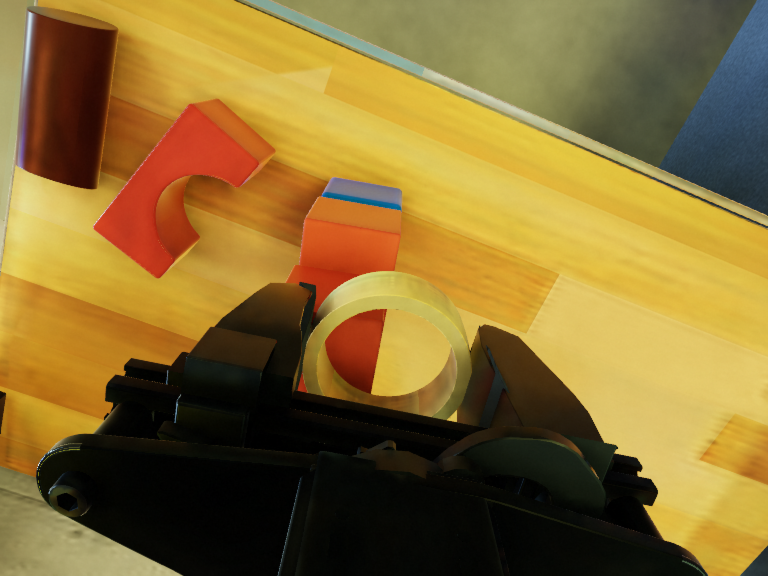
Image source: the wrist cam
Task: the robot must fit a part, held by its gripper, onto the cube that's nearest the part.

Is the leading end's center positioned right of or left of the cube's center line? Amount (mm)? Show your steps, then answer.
Leading end at (387, 342), cube at (322, 362)
Gap along the axis ≈ 0.7 mm
Pushed straight on, it lands at (387, 341)
Its miss has a component of 61.5 px right
Scale that way ≈ 3.73 px/mm
Offset = 61.5 / 3.73 = 16.5 mm
So: 16.5 mm right

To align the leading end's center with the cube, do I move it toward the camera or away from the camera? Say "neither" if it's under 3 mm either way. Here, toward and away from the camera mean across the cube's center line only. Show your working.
Leading end at (387, 342), cube at (322, 362)
Gap along the axis ≈ 0.7 mm
Pushed straight on, it lands at (387, 341)
Its miss has a component of 30.3 px toward the camera
Scale that way ≈ 3.28 px/mm
Offset = 30.3 / 3.28 = 9.2 mm
So: Away

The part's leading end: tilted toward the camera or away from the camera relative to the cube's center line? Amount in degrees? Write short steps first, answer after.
If it were straight, the part would be seen about 28° from end-on
It's seen about 29° from end-on
Its tail end leans 29 - 28 = 1° away from the camera, so its leading end points toward the camera
So: 1° toward

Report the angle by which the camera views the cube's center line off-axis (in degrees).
31

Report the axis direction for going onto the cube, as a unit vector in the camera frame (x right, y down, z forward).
[0.03, -0.38, 0.92]

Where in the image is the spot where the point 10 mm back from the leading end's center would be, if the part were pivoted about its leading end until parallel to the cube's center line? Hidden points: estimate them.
(387, 361)
